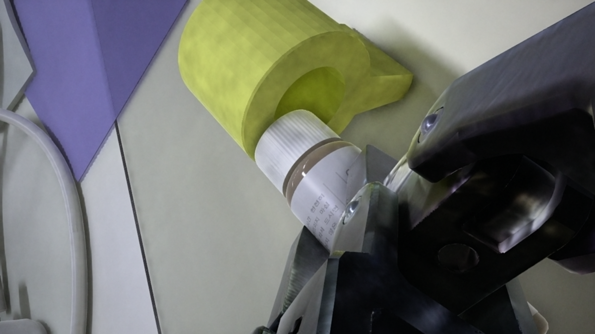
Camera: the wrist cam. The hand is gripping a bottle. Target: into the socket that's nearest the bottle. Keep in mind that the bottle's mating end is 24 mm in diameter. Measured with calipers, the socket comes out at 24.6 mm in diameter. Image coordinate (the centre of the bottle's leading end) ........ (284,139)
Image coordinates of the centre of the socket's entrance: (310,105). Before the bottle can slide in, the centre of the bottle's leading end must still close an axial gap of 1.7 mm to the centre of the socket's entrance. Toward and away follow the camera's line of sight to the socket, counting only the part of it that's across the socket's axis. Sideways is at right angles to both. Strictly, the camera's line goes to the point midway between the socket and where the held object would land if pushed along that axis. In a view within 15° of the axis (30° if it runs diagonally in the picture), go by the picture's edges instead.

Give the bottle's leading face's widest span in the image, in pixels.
76 px
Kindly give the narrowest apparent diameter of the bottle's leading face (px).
40 px
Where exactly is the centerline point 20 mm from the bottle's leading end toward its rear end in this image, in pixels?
(331,186)
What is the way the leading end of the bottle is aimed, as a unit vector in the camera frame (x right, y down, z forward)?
[-0.61, -0.63, 0.48]
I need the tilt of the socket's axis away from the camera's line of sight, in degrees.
54°
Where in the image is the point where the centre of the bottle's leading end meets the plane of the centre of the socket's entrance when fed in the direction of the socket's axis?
(281,135)
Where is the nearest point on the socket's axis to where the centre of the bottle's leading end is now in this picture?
(314,108)
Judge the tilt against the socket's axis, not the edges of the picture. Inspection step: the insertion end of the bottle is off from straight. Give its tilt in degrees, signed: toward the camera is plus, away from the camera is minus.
4°
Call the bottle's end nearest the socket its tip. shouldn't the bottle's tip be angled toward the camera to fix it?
no
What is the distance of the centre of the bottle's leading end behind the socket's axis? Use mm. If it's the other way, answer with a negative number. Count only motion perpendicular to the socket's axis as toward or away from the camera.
-0.2
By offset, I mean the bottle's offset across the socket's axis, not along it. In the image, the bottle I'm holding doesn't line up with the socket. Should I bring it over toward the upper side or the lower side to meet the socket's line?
upper
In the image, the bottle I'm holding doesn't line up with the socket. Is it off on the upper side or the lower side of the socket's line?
lower
